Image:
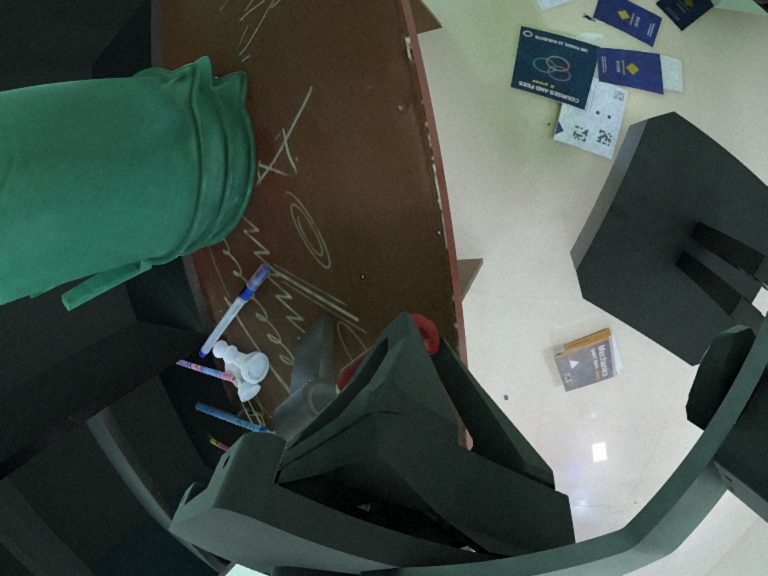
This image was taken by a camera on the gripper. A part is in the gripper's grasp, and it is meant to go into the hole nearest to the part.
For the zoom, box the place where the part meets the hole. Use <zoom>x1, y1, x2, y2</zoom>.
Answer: <zoom>270, 360, 370, 460</zoom>
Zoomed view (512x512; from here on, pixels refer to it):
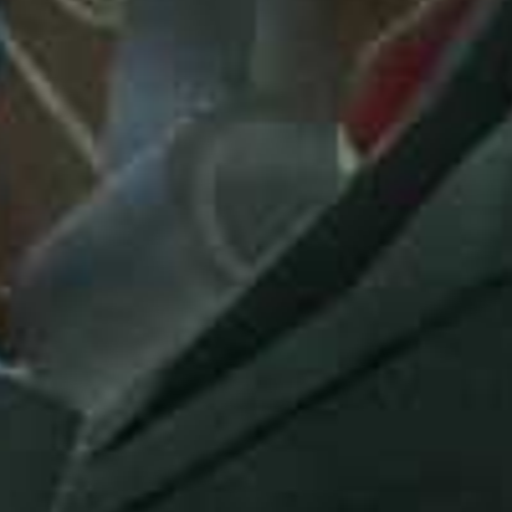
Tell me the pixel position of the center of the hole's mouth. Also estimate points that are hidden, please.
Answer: (286, 212)
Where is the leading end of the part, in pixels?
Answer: (370, 150)
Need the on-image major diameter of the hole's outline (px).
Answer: 166
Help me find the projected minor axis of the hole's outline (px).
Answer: 128
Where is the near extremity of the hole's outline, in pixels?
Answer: (232, 250)
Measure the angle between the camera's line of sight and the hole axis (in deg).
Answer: 38
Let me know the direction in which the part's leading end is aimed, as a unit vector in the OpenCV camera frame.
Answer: [-0.60, 0.55, 0.58]
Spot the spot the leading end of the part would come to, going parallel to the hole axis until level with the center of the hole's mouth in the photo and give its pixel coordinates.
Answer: (264, 225)
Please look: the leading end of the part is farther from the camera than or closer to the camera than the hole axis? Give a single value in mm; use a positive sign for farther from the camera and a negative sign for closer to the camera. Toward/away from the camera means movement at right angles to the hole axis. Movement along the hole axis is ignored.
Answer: -3.7
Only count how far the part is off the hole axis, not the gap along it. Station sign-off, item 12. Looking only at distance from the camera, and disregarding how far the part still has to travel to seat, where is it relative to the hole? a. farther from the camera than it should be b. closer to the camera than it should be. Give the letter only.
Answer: b
